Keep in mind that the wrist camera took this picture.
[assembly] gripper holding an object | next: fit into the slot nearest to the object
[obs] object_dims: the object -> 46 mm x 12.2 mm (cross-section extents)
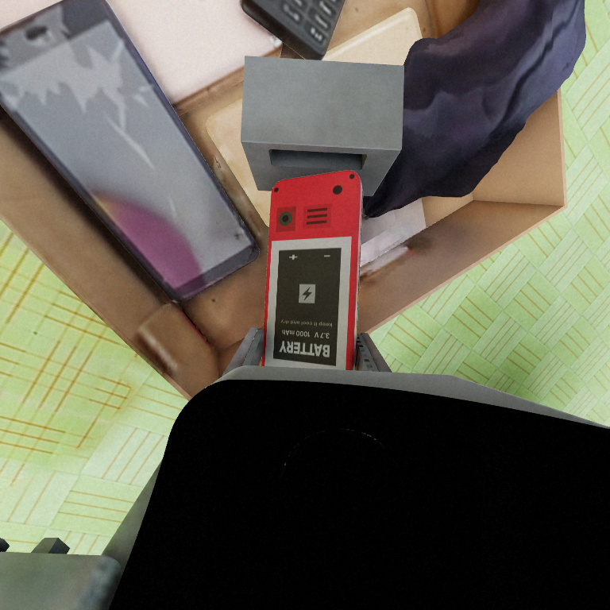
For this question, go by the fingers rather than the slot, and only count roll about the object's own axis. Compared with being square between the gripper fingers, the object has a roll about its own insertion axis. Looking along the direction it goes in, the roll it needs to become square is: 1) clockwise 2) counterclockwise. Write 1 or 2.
1

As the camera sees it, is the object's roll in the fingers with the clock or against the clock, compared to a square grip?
against the clock

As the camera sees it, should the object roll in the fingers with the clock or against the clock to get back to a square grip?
with the clock

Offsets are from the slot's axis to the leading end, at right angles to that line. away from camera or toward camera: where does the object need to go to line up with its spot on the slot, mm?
toward camera, 4.2 mm

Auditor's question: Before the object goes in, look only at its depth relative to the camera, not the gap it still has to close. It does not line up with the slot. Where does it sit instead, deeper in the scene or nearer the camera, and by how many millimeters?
Deeper in the scene, 4.2 mm

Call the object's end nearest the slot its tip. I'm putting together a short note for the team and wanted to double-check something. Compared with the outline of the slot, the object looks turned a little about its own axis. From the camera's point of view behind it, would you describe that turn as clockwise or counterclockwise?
Counterclockwise

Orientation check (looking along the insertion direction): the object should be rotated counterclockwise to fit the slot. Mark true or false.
False
